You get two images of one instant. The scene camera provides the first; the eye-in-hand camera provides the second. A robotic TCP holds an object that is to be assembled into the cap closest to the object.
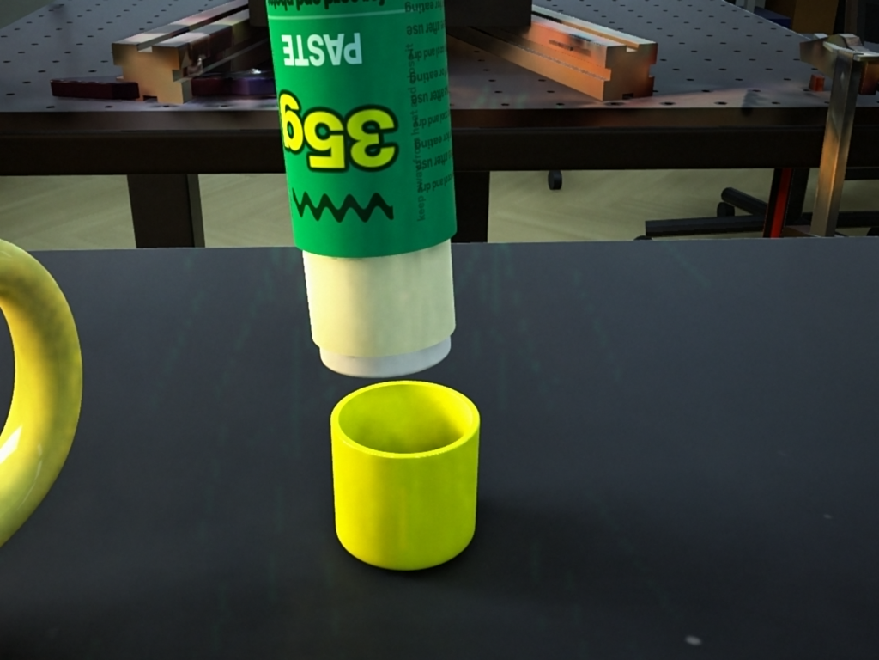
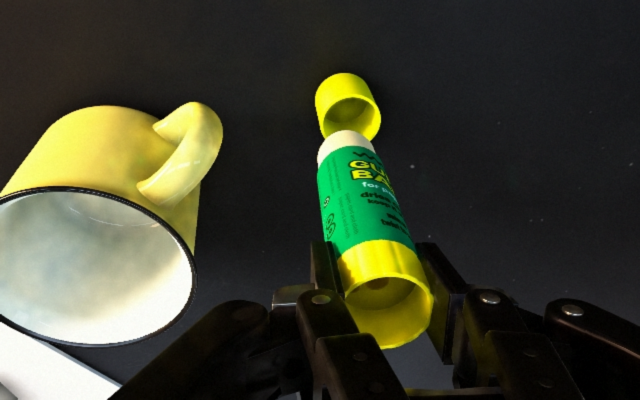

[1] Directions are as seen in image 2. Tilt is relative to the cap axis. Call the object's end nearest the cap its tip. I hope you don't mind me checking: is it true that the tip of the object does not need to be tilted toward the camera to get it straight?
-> No
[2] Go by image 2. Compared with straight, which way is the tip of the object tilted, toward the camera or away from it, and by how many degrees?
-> Away from the camera, 7°
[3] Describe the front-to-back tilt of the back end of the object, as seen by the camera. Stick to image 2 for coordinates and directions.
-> Leaning toward the camera
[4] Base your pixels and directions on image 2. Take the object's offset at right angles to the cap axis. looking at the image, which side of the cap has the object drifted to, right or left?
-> left
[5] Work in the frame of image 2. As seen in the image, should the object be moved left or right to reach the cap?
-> Right
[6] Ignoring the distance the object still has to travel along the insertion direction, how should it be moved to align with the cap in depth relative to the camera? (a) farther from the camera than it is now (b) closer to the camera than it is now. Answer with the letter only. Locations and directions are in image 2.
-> b
